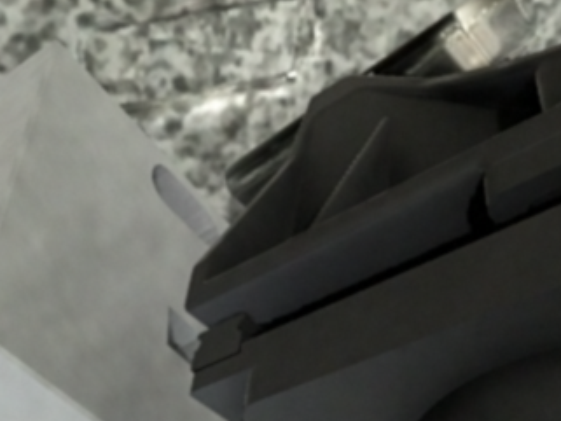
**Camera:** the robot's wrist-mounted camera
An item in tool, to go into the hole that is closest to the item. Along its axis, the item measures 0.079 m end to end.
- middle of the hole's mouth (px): x=187, y=207
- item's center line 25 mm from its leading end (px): x=330, y=151
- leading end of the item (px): x=252, y=203
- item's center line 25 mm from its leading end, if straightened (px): x=335, y=153
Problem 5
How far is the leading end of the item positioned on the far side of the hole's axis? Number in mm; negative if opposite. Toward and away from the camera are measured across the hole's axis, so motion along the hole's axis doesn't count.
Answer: 6.5
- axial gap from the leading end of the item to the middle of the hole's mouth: 13.1 mm
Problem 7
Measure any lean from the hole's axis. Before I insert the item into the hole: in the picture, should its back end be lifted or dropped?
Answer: Dropped
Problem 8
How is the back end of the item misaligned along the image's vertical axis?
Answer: Tilted up
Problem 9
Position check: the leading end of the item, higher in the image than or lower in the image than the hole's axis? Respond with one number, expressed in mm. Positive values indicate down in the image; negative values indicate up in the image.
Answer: 7.5
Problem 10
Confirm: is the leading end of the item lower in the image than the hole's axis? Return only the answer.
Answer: yes
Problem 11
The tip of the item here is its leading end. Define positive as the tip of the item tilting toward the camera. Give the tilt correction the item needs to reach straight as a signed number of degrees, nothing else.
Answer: 6.2
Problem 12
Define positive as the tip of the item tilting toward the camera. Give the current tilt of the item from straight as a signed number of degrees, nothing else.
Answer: -6.2
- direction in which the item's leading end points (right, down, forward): [-0.78, 0.49, 0.38]
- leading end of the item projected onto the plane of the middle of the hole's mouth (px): x=211, y=228
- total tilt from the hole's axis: 6.7°
